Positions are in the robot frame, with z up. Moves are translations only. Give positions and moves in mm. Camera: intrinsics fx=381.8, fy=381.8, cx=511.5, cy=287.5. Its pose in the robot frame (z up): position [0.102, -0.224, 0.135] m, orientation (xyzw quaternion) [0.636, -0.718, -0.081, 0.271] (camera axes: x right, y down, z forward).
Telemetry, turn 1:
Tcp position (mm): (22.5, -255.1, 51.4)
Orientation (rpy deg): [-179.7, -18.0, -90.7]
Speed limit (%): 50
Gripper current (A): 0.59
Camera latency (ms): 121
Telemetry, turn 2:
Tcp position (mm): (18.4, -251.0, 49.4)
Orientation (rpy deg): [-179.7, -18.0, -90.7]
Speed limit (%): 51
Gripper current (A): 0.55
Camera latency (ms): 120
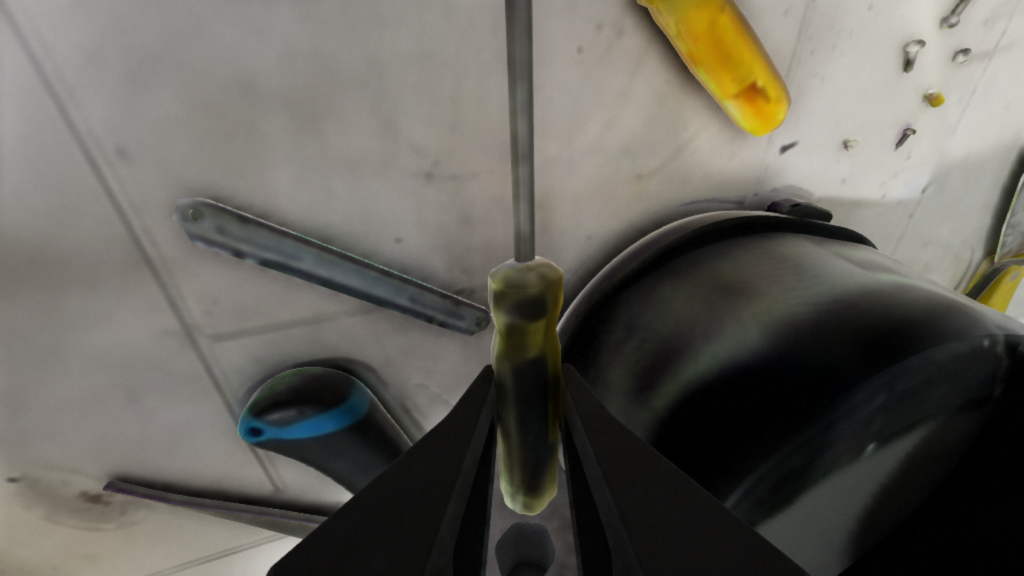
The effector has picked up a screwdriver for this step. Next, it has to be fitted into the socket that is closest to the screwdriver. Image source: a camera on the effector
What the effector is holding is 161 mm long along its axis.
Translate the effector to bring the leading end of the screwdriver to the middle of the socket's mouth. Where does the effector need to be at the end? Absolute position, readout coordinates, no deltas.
(-13.2, -248.4, 50.2)

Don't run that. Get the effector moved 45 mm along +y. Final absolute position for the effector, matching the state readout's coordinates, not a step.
(18.4, -206.0, 49.4)

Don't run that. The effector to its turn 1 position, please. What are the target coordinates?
(22.5, -255.1, 51.4)

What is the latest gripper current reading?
0.55 A
